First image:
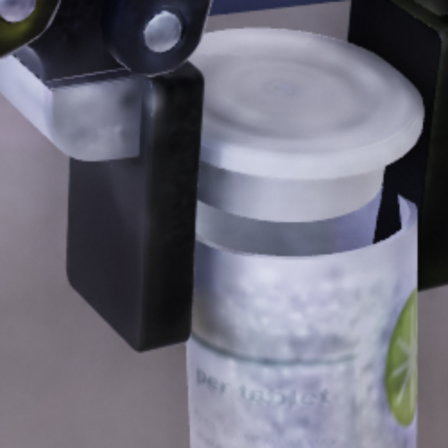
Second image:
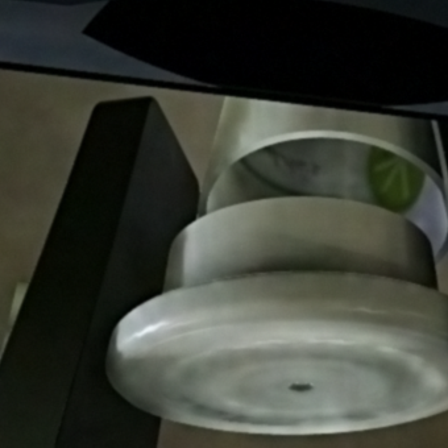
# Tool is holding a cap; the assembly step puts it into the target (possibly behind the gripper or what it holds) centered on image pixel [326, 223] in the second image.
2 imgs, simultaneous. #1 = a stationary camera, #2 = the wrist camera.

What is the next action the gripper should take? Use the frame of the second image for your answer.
Tilt the cap's back end 4° to the left and 10° toward the viewer, pivoting on its leading end. Move the cap 2.5 mm to the right and 1.8 mm away from the viewer. Then push it straight in.
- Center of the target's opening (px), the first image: (298, 213)
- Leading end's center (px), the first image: (273, 166)
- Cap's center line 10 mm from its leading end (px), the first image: (281, 95)
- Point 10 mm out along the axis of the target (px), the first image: (297, 138)
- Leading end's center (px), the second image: (301, 262)
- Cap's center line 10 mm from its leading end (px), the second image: (301, 375)
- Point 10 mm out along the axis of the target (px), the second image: (323, 312)
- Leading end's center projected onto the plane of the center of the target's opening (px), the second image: (305, 211)
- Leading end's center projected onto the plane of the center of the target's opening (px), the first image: (275, 211)
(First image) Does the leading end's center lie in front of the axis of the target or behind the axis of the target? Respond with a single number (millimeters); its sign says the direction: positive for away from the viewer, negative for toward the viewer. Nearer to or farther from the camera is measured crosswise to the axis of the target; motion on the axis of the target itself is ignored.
+0.9
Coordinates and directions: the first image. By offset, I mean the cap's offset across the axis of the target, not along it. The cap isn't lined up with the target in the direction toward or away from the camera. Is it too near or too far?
Too far
